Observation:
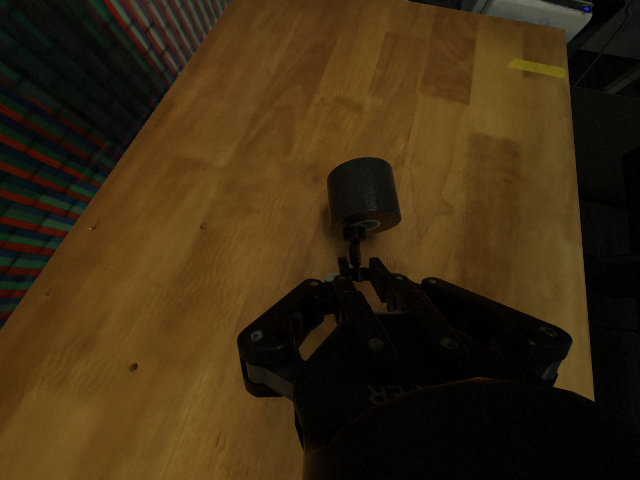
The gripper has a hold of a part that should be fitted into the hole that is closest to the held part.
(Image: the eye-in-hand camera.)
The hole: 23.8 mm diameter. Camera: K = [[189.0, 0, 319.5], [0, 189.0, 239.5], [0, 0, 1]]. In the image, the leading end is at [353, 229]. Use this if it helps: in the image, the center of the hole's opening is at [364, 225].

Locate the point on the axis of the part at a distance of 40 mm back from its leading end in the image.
[357, 271]

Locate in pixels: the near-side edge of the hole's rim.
[364, 221]

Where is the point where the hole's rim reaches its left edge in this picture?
[352, 227]

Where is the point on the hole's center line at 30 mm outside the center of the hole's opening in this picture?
[368, 257]

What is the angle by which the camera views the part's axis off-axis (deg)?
71 deg

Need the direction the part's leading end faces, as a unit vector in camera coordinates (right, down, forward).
[-0.03, -0.96, 0.28]

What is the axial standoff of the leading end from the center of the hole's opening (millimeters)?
2.5 mm

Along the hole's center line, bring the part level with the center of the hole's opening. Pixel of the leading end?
[353, 226]

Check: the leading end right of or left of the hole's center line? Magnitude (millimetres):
left, 10.4 mm

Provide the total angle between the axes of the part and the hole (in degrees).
2 deg
